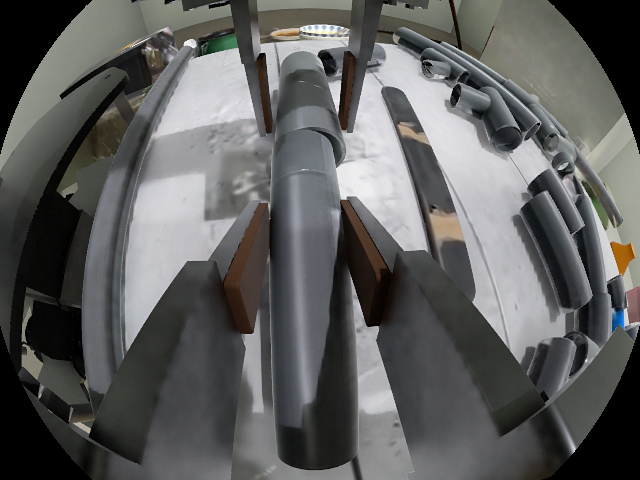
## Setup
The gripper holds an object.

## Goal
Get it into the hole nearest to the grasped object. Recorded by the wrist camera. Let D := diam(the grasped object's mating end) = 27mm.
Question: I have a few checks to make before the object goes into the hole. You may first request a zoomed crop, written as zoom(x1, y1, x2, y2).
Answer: zoom(120, 70, 420, 370)
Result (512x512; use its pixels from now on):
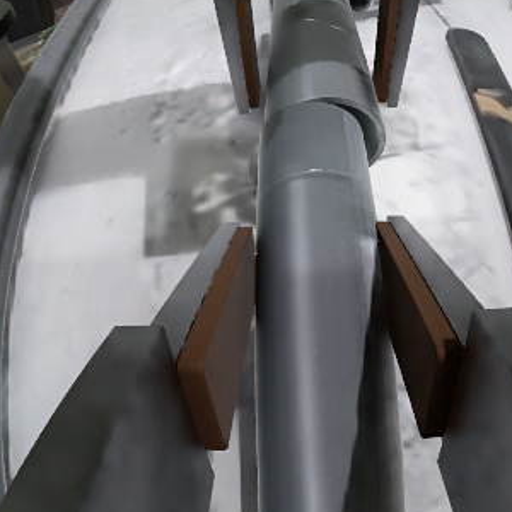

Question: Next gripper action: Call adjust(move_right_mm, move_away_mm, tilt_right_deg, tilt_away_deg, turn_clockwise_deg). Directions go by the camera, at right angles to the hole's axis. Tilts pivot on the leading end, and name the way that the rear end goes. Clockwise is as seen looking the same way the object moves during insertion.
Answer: adjust(3.6, 3.2, 2, -1, 0)

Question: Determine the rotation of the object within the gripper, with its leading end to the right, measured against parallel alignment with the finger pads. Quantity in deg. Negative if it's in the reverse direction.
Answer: 0
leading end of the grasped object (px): (311, 140)
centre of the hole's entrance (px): (325, 143)
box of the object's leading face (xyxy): [259, 101, 362, 172]
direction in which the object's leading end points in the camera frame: [-0.06, -0.92, 0.38]
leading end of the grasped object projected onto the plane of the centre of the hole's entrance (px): (311, 136)
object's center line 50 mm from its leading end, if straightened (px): (325, 324)
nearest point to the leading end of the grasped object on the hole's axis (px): (325, 147)
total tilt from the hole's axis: 2 degrees
